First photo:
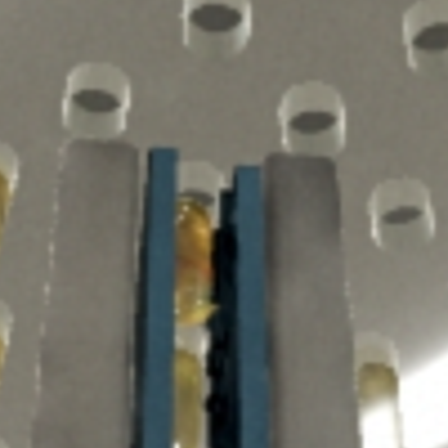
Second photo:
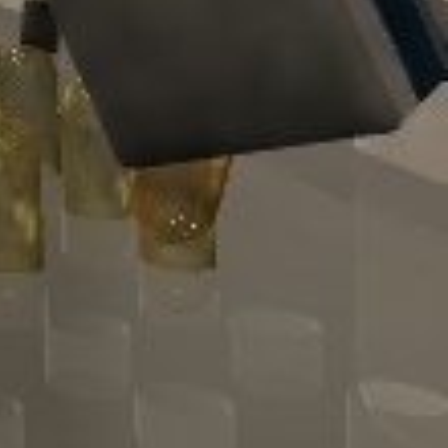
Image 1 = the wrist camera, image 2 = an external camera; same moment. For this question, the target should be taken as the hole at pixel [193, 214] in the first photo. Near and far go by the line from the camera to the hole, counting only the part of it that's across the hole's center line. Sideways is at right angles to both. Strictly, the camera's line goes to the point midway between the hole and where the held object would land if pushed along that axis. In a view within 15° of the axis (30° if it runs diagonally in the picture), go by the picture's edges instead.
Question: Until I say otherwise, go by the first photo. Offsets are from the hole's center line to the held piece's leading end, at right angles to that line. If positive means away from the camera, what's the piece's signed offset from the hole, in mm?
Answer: -5.8 mm
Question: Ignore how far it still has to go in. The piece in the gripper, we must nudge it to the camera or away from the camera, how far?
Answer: Away from the camera, 5.8 mm.
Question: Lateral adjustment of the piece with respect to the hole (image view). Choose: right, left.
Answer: Right
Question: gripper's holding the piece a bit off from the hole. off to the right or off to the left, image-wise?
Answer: to the left
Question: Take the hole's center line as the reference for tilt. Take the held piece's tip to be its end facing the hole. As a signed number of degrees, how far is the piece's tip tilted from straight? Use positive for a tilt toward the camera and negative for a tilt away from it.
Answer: -14.0°
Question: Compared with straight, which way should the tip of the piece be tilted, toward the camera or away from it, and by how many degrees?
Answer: Toward the camera, 14.0°
